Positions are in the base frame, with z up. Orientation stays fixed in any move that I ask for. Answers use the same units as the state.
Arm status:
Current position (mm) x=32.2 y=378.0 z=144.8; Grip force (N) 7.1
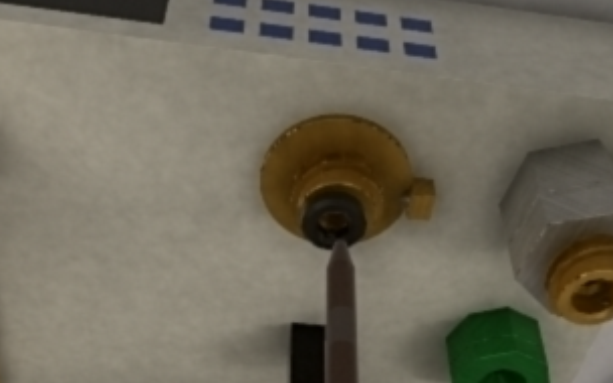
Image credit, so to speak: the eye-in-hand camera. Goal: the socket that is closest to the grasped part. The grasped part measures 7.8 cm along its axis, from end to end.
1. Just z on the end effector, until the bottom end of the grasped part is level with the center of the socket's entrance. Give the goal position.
x=32.2 y=378.0 z=138.3
